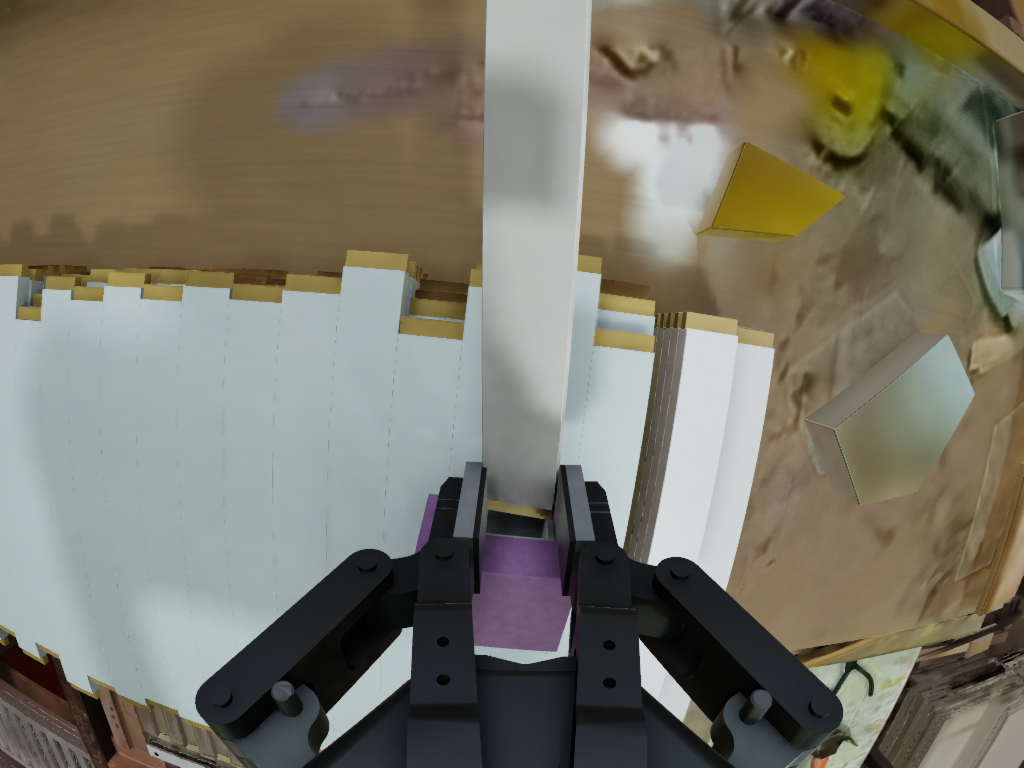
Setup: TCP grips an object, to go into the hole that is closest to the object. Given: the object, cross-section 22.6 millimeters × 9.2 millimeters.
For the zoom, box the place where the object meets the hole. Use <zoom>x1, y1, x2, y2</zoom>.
<zoom>350, 300, 710, 660</zoom>
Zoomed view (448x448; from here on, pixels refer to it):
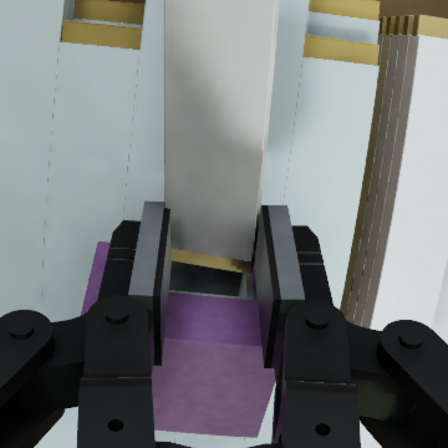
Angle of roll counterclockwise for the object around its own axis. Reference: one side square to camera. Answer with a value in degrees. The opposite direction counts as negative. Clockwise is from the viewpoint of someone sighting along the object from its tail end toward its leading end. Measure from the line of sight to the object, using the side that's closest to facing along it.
-10
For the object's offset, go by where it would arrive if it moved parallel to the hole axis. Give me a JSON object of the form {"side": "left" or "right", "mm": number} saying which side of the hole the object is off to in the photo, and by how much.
{"side": "right", "mm": 2.8}
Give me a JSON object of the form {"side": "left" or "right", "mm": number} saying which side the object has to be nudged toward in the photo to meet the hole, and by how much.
{"side": "left", "mm": 2.8}
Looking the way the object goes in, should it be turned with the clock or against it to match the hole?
Against it
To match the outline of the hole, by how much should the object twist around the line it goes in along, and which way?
Anticlockwise, 11°.
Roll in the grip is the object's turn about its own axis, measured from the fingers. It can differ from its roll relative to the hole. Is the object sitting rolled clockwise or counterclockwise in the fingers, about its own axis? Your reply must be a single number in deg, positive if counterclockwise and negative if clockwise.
-12
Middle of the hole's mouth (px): (198, 276)
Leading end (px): (210, 261)
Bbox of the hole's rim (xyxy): [147, 256, 247, 297]
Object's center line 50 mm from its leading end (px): (218, 96)
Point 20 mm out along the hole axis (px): (207, 218)
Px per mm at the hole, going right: 3.7
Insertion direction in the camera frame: [-0.12, 0.89, 0.45]
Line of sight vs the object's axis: 46 deg
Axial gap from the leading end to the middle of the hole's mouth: 6.0 mm
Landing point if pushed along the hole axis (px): (208, 278)
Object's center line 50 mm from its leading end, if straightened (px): (238, 92)
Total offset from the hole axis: 2.8 mm
